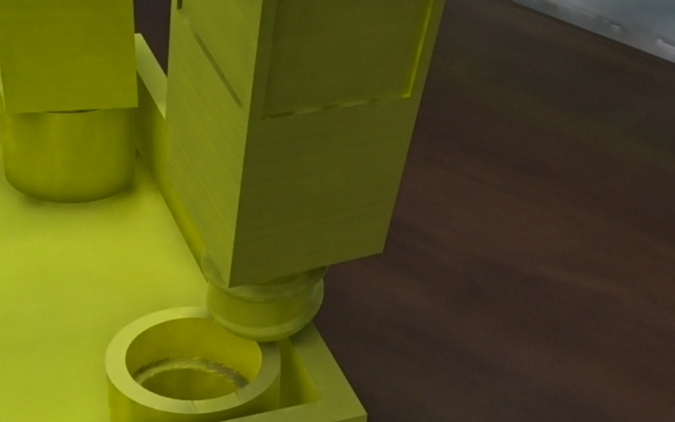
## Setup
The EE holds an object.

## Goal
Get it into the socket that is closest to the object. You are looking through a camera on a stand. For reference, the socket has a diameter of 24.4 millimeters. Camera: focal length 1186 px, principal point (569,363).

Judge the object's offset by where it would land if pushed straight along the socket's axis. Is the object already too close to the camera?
No

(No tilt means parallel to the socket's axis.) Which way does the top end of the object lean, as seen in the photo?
Right

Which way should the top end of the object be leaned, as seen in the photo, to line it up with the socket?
Left

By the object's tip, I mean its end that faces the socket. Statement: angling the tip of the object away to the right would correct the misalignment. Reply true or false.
true

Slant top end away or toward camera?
away

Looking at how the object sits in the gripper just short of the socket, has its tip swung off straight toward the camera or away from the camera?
Its tip has swung 11° away from the camera.

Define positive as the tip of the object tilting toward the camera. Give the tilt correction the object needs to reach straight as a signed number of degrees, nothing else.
11

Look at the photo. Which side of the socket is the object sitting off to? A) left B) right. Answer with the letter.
B

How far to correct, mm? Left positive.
12.0 mm

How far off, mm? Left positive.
-12.0 mm
